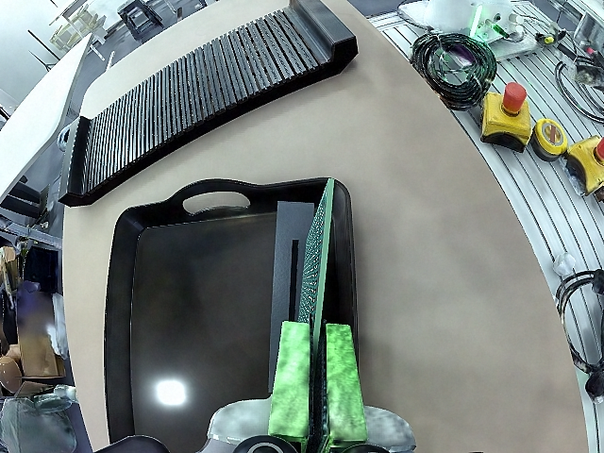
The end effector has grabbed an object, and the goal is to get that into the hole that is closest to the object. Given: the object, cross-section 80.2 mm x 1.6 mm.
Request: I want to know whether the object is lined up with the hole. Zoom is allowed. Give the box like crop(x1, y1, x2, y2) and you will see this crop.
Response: crop(220, 160, 450, 390)
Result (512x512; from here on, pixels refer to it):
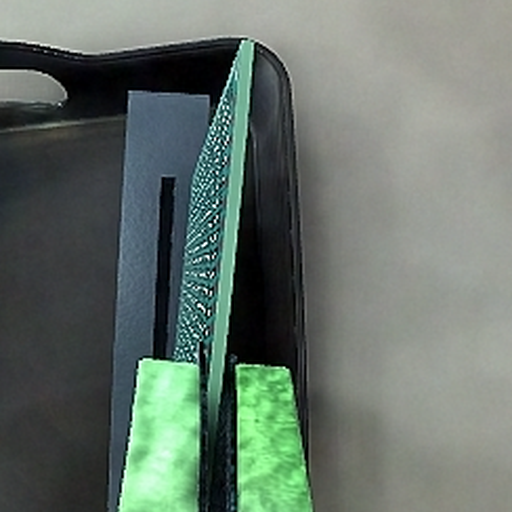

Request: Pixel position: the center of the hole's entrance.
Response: [161, 314]

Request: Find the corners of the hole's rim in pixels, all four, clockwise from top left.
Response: [161, 177], [175, 177], [163, 449], [148, 448]

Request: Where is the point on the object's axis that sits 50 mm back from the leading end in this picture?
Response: [189, 324]

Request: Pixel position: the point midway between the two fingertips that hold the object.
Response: [206, 423]

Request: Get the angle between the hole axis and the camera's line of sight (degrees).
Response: 3°

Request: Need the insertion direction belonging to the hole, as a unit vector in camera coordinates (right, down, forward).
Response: [-0.05, 0.20, 0.98]

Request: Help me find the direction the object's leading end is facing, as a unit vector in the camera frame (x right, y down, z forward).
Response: [-0.04, 0.19, 0.98]

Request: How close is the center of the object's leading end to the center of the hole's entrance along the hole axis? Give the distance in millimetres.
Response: Can't tell exactly when looking along the axis: roughly 0 to 8 mm. A look from the side would help.

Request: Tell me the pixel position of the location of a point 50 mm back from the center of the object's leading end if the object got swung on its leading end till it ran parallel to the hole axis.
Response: [192, 322]

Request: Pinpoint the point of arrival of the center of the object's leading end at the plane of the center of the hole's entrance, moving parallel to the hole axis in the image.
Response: [181, 311]

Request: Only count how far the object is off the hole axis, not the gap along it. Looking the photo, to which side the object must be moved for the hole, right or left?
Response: Left

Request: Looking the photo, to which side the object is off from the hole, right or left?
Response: Right

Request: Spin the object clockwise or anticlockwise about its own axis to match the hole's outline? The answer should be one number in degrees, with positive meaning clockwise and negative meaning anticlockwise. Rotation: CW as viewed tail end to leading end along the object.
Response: -3

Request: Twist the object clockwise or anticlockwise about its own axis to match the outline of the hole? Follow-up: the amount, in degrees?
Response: anticlockwise, 3°

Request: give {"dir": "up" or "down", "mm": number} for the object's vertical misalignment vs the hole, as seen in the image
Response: {"dir": "up", "mm": 1}

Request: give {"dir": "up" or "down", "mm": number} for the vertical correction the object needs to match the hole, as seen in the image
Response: {"dir": "down", "mm": 1}
